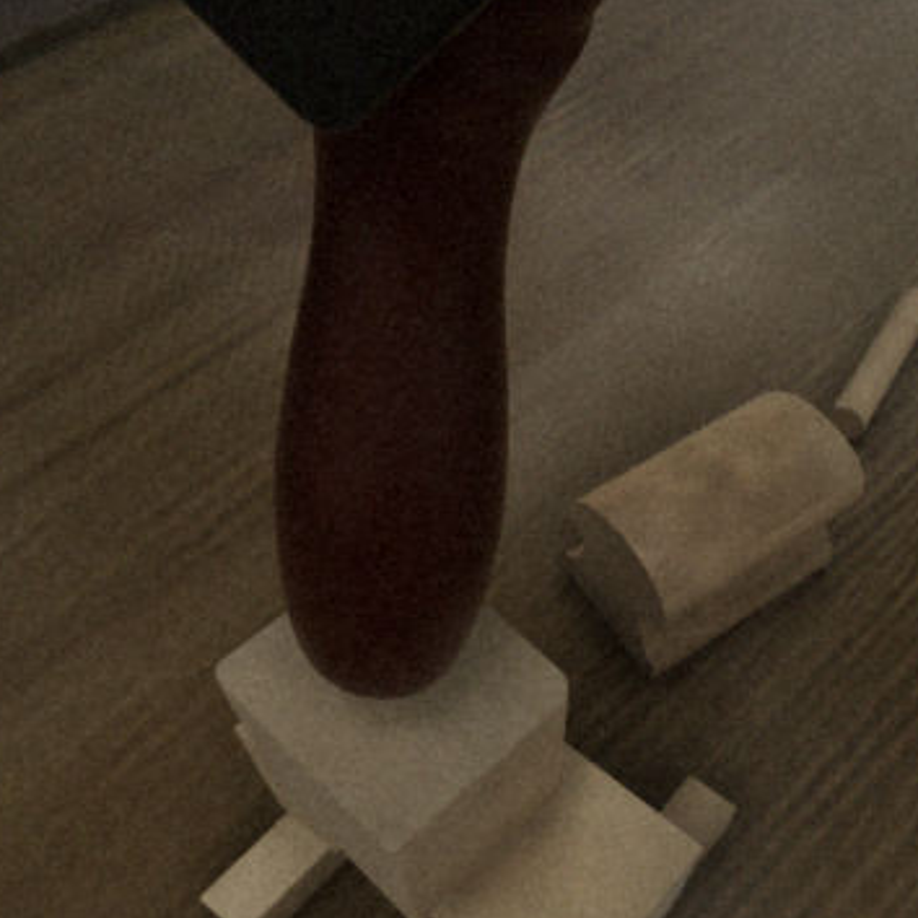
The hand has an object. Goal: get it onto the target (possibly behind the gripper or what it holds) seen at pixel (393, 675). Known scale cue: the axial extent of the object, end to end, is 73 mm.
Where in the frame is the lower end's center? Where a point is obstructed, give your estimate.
[381, 630]

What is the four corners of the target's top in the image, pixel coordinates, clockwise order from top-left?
[203, 664], [397, 525], [580, 686], [389, 854]

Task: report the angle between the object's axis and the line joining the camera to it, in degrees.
32

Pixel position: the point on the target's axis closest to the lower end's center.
[383, 632]

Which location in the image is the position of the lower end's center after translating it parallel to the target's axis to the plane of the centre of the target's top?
[391, 673]

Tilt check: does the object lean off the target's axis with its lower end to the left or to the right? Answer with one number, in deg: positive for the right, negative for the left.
-9

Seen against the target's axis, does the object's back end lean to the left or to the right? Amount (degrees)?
9 degrees right

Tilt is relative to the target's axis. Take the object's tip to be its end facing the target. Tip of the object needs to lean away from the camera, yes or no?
No
